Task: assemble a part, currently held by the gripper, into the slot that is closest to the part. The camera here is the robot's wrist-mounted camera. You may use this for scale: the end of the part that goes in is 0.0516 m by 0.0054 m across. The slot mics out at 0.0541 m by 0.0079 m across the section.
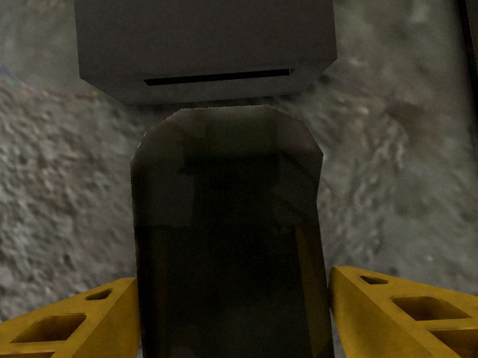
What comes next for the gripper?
Move the part 19.4 mm farther from the camera. Then push it straight in.

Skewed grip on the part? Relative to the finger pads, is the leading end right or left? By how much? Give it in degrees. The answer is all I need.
1 degree left
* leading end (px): (221, 107)
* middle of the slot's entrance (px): (219, 77)
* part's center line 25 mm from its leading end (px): (228, 189)
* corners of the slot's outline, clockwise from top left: (142, 79), (295, 68), (290, 75), (148, 85)
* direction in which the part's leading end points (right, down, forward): [-0.08, -1.00, -0.02]
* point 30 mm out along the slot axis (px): (225, 158)
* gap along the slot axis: 14.9 mm
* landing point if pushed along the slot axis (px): (217, 57)
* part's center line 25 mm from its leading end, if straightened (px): (228, 190)
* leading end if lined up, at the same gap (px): (222, 117)
